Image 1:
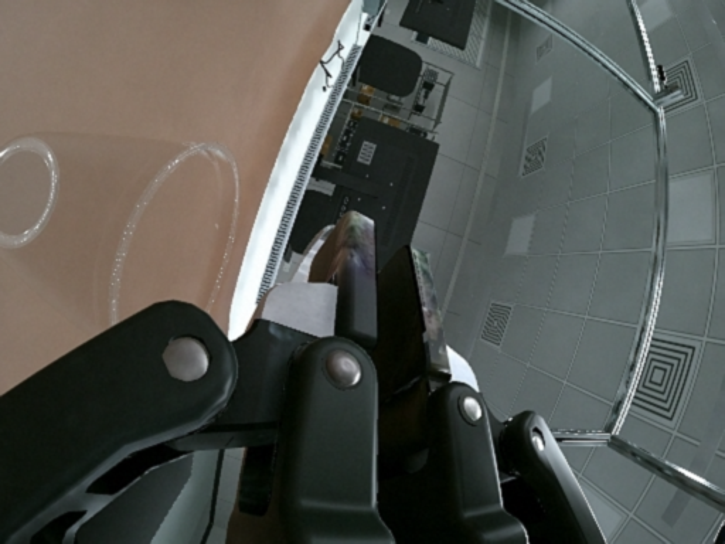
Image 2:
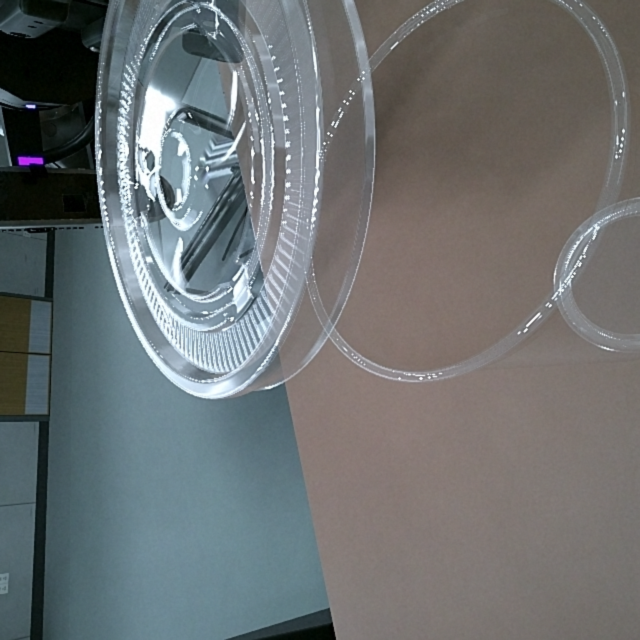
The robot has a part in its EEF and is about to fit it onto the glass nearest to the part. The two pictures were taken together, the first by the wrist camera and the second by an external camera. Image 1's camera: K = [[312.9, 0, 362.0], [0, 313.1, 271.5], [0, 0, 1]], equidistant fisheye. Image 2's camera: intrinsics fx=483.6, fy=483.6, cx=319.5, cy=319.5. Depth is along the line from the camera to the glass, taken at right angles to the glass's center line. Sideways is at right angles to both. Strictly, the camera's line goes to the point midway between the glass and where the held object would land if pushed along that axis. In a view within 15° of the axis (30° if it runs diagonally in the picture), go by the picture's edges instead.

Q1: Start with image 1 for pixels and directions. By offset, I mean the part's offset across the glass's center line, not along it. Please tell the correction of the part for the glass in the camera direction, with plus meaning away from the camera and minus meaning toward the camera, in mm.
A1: +1 mm

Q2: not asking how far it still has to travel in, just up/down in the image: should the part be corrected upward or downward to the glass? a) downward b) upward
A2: b

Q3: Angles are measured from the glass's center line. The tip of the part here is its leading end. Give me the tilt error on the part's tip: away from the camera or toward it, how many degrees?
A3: Toward the camera, 14°

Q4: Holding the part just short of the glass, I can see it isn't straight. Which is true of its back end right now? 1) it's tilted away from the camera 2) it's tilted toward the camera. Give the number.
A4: 1

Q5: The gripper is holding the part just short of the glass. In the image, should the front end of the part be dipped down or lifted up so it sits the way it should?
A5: down
